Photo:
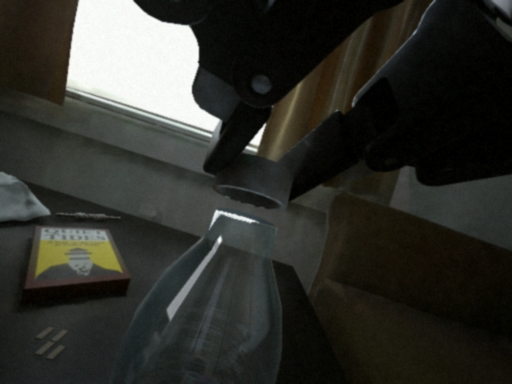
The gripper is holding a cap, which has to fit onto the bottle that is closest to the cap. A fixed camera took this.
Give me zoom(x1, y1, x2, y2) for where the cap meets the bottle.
zoom(170, 130, 290, 250)
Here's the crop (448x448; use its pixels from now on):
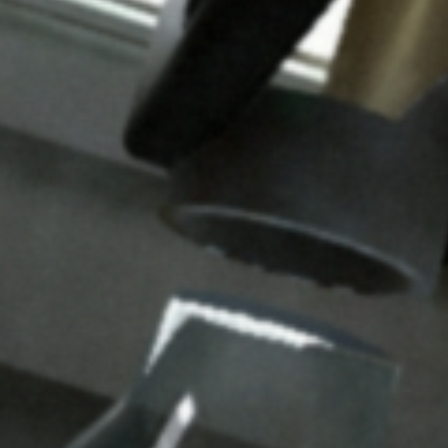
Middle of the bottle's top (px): [286, 328]
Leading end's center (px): [295, 256]
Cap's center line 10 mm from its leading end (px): [320, 168]
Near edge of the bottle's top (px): [280, 353]
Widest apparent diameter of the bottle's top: 241 px
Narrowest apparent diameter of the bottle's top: 44 px
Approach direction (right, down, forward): [-0.31, 0.95, 0.04]
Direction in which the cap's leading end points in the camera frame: [-0.26, 0.94, -0.22]
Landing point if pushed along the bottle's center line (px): [273, 325]
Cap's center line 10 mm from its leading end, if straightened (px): [324, 165]
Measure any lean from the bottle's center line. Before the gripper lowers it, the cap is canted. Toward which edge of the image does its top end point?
Left
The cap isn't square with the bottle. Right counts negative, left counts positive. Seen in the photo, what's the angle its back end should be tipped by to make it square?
-2°
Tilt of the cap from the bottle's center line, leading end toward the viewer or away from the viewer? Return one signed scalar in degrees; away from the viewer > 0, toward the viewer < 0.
-15
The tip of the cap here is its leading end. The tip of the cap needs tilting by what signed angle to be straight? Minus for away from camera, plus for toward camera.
-15°
